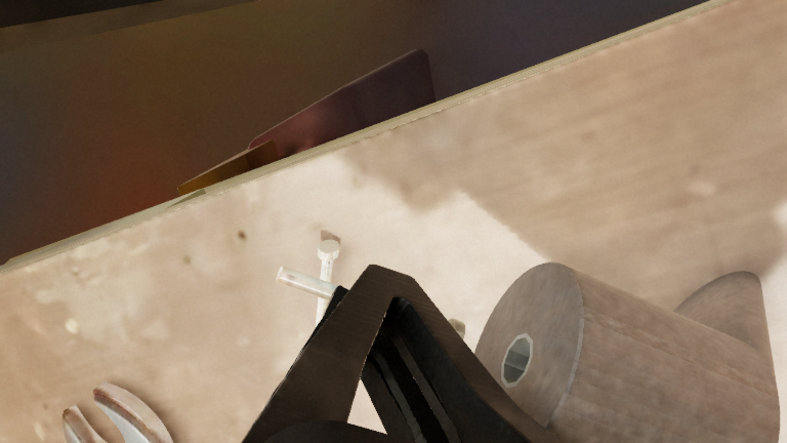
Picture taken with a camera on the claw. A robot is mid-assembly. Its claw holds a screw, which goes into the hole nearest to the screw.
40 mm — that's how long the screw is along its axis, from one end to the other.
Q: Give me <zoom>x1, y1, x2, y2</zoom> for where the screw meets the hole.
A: <zoom>430, 280, 550, 400</zoom>
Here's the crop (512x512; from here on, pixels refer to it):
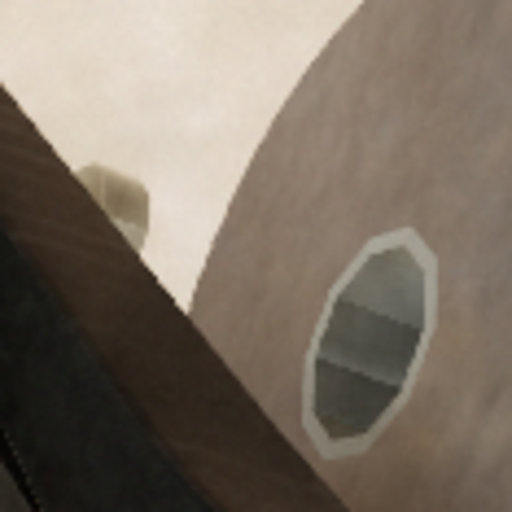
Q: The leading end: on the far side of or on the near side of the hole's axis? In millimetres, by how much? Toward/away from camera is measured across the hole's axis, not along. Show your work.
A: Leading end at (121, 242), hole at (367, 342)
Gap along the axis ≈ 11.5 mm
Pushed straight in, it lands at (321, 318)
Its miss has a component of 52.2 px to the far side
Scale that way ≈ 9.2 px/mm
Offset = 52.2 / 9.2 = 5.7 mm
Answer: 5.7 mm to the far side
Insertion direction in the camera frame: [0.89, 0.37, 0.25]
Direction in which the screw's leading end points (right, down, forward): [0.91, 0.35, 0.25]
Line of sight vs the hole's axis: 63 degrees
